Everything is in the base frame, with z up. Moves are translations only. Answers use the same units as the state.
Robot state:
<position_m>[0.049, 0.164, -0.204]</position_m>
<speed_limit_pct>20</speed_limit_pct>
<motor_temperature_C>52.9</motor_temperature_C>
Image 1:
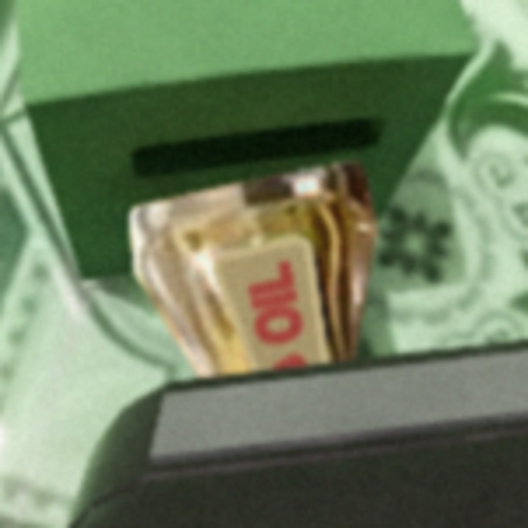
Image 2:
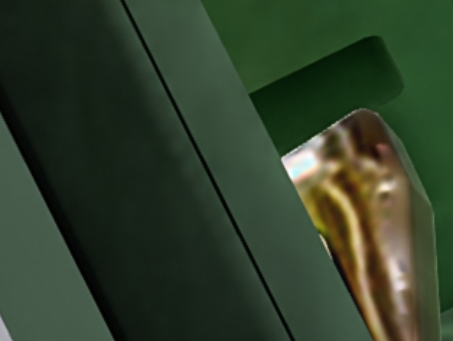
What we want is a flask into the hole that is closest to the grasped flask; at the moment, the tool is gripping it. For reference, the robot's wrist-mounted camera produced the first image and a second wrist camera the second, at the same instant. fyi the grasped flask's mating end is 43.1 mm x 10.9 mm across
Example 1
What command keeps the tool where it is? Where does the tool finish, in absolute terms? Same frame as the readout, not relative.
[0.049, 0.164, -0.204]
